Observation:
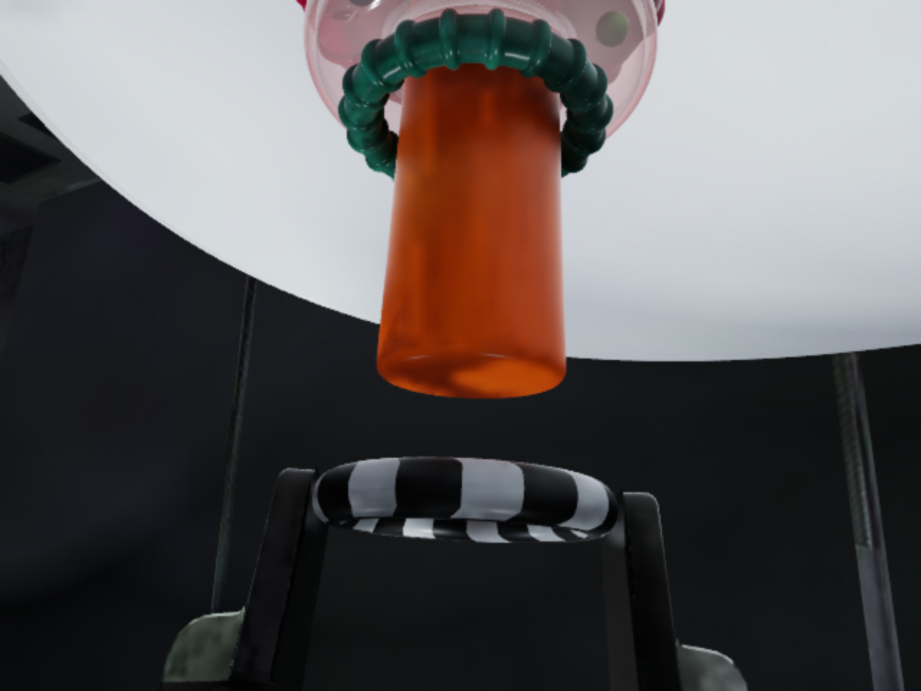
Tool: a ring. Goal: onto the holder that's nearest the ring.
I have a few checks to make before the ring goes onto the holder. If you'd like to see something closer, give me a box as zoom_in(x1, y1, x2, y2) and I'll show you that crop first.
zoom_in(310, 260, 690, 640)
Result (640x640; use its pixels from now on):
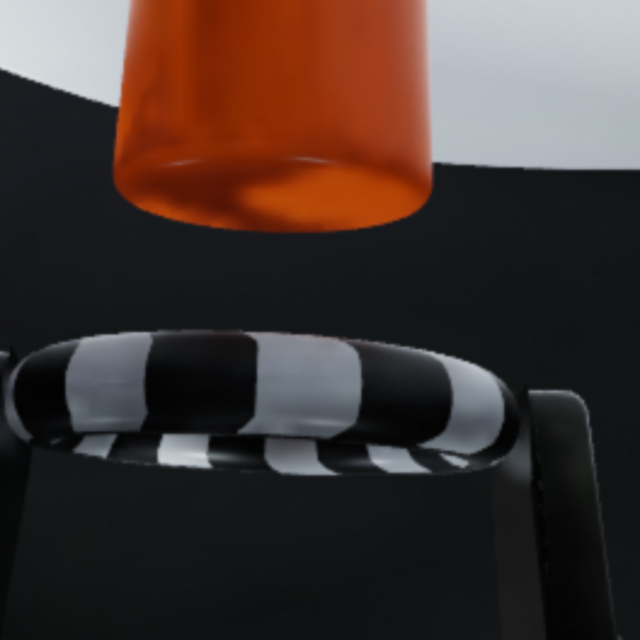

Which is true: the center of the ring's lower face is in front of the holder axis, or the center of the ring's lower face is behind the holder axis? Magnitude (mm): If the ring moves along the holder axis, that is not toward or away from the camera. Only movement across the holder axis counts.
In front, 0.2 mm

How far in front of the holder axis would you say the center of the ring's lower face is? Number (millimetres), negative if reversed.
0.2

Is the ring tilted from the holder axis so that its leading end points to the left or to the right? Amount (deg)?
Right, 0.9°

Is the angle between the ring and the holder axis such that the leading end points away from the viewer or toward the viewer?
Away

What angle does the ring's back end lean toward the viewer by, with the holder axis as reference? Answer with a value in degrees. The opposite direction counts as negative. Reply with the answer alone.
4.5
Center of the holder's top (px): (271, 207)
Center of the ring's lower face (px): (265, 370)
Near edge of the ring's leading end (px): (267, 323)
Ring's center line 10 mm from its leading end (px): (260, 455)
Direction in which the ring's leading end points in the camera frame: [0.06, -0.93, 0.35]
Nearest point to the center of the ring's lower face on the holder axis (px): (265, 370)
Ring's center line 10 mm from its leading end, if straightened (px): (262, 456)
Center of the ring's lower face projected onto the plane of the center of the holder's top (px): (271, 207)
